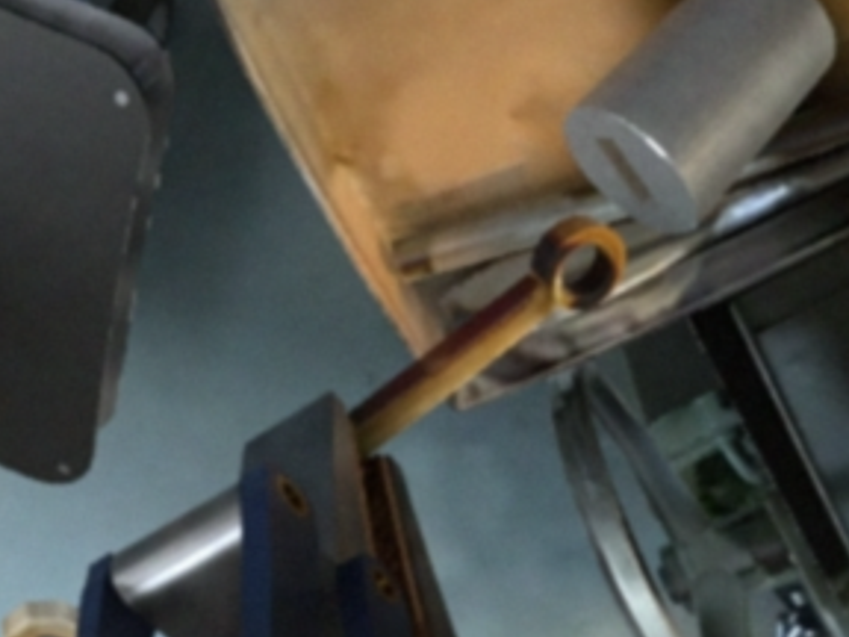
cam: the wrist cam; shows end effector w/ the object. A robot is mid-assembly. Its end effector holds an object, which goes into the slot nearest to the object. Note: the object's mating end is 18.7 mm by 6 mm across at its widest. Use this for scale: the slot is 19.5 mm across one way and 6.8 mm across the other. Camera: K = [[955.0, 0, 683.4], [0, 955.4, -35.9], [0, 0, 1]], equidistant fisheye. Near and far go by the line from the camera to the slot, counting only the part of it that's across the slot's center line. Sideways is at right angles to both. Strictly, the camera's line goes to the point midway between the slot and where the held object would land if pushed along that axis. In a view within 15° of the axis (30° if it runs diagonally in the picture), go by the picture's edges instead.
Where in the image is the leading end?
[613, 234]

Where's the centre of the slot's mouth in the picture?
[627, 173]

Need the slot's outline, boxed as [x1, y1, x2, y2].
[594, 138, 661, 208]

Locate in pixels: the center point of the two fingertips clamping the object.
[323, 466]

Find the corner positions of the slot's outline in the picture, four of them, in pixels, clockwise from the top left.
[594, 138], [612, 138], [661, 208], [642, 205]

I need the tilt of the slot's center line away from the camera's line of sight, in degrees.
66 deg

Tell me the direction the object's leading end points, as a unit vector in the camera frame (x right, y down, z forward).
[0.72, -0.53, 0.44]

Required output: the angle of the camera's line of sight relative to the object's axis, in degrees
77 deg

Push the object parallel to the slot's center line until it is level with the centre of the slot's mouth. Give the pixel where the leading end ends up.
[651, 193]

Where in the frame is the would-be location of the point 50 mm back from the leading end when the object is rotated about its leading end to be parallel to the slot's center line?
[445, 413]

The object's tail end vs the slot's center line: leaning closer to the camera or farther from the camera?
farther

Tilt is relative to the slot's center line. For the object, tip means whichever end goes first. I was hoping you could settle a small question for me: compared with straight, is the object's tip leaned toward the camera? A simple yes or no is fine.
Yes

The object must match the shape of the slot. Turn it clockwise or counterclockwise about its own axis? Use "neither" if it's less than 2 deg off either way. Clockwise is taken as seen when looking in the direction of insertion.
counterclockwise

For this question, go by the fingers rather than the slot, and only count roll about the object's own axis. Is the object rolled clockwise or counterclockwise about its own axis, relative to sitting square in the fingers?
clockwise

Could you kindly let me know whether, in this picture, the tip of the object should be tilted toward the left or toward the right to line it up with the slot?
The tip should be tilted toward the left.

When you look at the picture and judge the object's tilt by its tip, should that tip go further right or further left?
The tip should go further left.
